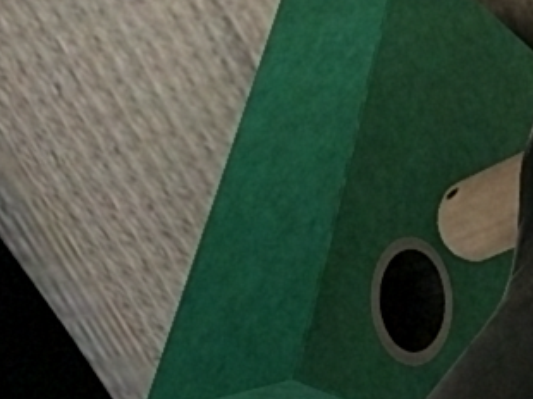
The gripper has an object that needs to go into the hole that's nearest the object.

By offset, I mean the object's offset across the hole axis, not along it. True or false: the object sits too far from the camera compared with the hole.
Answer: False
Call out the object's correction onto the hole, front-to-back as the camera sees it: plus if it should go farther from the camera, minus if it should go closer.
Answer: +6.6 mm
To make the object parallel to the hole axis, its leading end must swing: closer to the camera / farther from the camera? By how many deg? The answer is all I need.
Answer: 14.0 degrees closer
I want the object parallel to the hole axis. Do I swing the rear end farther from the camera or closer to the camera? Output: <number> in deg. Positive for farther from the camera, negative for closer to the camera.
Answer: +14.0
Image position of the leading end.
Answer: x=466, y=223
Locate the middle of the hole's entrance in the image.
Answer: x=413, y=299
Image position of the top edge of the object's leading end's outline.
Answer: x=457, y=185
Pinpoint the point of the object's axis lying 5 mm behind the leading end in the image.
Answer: x=482, y=215
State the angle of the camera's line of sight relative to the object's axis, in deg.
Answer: 42.1
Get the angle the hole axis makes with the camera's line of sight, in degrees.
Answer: 52.7
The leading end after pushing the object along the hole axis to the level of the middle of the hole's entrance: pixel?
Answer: x=384, y=245
